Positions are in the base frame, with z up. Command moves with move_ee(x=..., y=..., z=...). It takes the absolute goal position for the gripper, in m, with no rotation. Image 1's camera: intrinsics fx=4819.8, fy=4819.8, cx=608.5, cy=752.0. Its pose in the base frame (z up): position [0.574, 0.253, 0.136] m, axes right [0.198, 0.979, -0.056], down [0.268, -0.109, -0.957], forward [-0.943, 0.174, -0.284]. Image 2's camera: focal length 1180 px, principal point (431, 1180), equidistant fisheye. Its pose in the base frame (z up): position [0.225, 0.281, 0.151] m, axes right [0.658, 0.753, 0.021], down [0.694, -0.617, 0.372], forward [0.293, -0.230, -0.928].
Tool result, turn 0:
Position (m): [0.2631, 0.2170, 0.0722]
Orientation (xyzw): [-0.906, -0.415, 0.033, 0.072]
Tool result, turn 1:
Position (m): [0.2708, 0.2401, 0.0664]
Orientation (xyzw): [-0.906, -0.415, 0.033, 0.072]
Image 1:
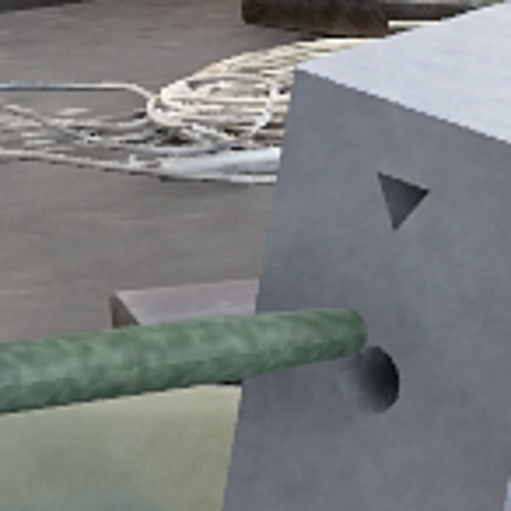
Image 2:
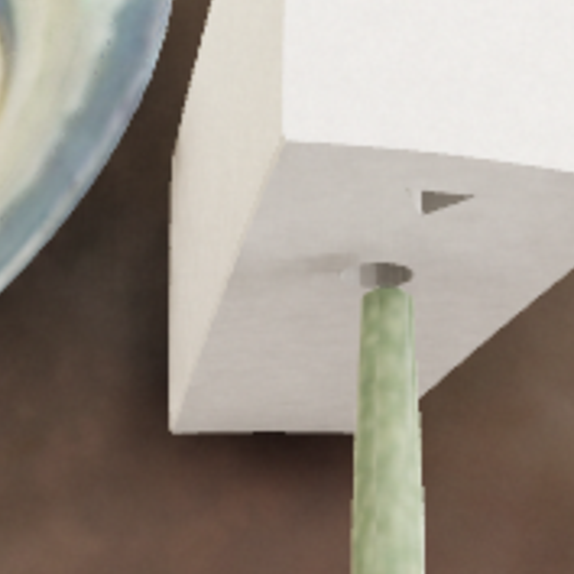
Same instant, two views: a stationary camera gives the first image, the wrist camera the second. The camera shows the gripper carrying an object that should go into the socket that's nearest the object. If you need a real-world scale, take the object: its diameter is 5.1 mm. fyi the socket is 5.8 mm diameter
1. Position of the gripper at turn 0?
[0.2631, 0.2170, 0.0722]
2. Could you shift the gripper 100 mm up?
move_ee(x=0.2708, y=0.2401, z=0.1664)
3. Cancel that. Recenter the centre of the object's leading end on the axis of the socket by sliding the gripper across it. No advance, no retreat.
move_ee(x=0.2703, y=0.2395, z=0.0618)
